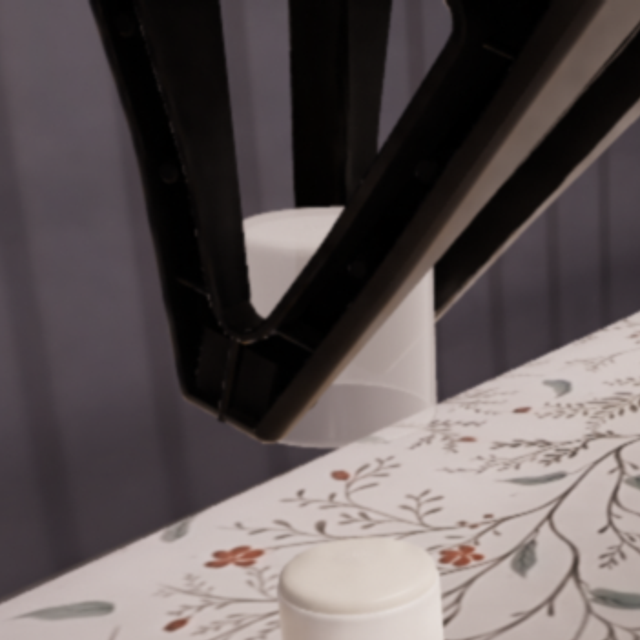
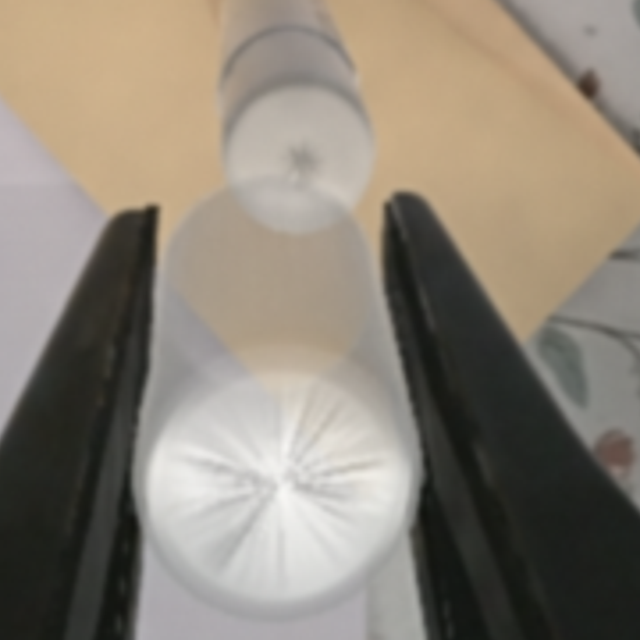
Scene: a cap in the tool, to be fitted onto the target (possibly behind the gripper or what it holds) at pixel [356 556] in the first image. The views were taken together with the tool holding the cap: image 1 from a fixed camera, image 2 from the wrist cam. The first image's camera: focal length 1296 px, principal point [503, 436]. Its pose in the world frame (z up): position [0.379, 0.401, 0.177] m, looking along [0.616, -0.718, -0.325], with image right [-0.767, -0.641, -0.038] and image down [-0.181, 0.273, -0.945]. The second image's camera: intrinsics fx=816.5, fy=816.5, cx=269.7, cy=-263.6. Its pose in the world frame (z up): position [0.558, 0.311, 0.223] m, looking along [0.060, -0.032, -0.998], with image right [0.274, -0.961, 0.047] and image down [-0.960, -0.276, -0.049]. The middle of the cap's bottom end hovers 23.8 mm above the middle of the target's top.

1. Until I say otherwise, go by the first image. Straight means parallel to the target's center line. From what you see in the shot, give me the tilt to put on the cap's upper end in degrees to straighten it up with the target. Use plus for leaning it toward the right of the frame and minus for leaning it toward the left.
-3°

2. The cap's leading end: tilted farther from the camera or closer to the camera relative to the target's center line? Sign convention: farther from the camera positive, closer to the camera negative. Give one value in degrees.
2

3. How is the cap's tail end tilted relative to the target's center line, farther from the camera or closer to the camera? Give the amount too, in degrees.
2° closer

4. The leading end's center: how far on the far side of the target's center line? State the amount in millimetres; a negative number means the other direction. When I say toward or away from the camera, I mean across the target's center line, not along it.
-6.5

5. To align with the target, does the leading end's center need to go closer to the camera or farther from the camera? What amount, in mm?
6.5 mm farther
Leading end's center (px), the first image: [338, 413]
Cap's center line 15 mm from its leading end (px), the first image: [334, 303]
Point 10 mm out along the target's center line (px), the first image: [350, 491]
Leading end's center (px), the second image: [267, 284]
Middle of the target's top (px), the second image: [301, 162]
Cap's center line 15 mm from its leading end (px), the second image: [273, 388]
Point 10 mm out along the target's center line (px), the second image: [307, 198]
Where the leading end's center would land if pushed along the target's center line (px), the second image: [260, 183]
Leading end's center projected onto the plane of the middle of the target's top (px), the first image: [352, 575]
